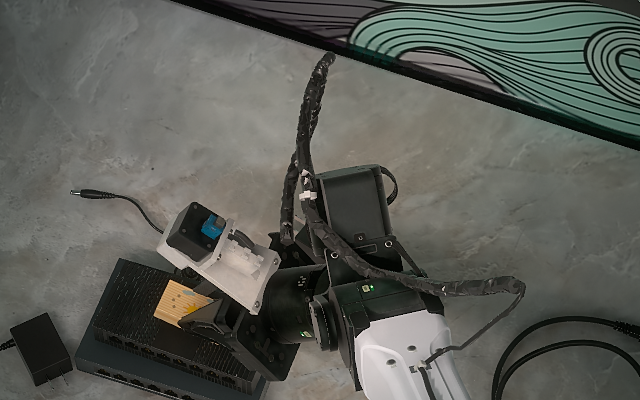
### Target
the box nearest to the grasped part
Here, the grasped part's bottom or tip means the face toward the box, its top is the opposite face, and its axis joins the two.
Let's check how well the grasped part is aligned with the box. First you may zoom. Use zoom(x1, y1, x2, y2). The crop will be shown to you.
zoom(20, 20, 400, 400)
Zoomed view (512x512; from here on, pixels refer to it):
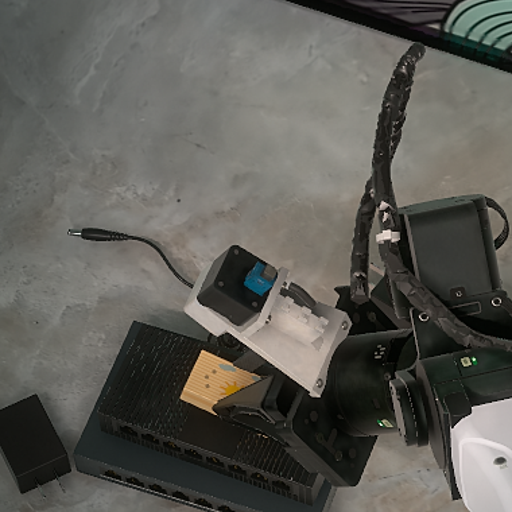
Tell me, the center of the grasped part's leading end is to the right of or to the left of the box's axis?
Right
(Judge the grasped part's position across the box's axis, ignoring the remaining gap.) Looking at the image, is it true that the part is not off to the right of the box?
No
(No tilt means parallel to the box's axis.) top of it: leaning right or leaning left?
right
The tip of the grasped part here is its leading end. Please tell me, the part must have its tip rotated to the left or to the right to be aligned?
To the right.
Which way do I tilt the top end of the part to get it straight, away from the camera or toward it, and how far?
Away from the camera, 6.6 degrees
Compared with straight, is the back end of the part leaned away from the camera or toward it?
Toward the camera
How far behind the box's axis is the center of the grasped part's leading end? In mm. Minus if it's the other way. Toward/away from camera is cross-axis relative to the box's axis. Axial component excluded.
-1.8
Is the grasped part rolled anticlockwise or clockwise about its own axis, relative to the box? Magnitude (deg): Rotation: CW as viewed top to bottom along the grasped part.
0.8° anticlockwise
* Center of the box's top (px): [225, 403]
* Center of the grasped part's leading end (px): [232, 399]
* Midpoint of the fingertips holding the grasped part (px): [231, 393]
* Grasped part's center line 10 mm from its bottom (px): [235, 392]
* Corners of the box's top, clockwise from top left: [142, 322], [353, 395], [311, 488], [96, 412]
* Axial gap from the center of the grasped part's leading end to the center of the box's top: 8.1 mm
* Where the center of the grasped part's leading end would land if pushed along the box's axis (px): [233, 405]
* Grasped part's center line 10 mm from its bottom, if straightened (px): [231, 391]
